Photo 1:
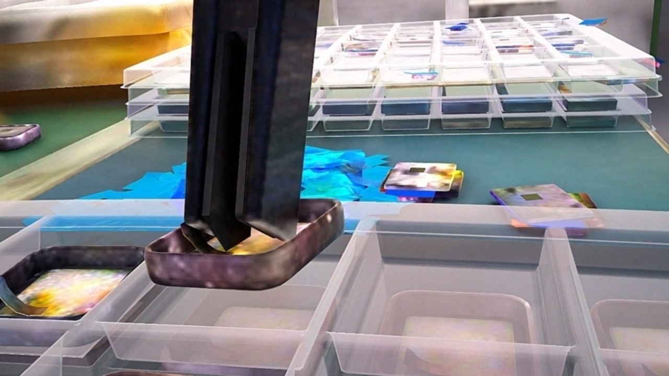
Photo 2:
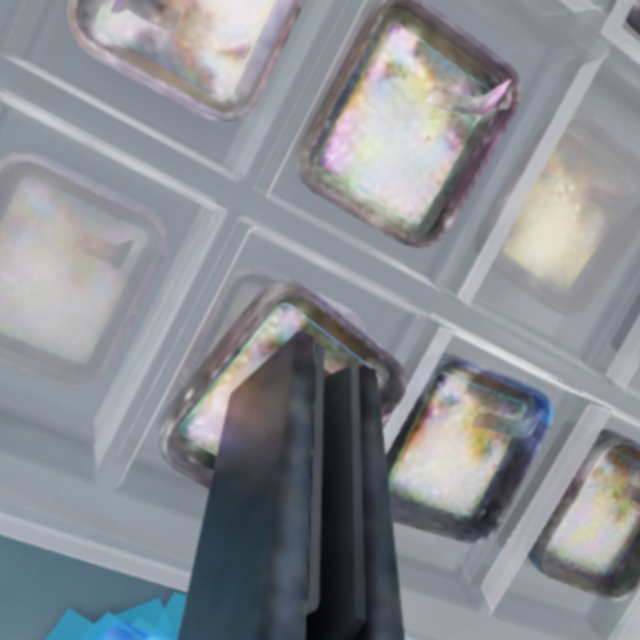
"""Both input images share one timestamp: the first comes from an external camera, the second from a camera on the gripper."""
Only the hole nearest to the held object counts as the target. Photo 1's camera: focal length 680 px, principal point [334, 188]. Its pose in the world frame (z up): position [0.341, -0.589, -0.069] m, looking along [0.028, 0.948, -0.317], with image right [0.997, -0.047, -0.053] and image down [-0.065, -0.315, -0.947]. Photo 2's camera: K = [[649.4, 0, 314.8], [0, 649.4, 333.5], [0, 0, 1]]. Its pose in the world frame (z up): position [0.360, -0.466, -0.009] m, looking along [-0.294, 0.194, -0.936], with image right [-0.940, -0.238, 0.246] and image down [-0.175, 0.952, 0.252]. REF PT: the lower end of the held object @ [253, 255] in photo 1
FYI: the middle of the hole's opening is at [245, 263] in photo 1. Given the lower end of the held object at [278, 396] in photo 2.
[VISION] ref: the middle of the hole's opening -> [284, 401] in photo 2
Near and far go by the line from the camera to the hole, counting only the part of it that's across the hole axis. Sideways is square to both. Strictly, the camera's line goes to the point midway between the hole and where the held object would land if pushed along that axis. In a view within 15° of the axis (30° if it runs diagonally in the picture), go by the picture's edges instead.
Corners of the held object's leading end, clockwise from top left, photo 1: [139, 287], [235, 226], [353, 228], [276, 295]
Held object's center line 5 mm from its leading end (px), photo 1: [250, 238]
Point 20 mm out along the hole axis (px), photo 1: [238, 193]
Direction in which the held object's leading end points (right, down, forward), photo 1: [0.13, 0.96, 0.25]
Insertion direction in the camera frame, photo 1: [0.05, 0.95, 0.32]
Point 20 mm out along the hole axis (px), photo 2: [304, 437]
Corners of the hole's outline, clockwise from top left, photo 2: [254, 219], [442, 319], [309, 557], [115, 489]
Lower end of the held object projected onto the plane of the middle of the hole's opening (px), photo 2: [276, 392]
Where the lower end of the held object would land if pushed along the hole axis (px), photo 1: [254, 266]
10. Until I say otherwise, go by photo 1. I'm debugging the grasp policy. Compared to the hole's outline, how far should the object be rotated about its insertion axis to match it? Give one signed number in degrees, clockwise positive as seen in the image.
-11°
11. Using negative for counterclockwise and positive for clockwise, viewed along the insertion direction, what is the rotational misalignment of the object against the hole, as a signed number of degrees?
+11°
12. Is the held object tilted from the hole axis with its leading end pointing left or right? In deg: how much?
Right, 4°
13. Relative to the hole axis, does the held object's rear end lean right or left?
Left
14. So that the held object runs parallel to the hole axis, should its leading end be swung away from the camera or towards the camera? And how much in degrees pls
Away, 5°
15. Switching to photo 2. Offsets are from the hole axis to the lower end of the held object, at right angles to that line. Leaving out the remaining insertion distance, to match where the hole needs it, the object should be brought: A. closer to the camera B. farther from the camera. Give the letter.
B
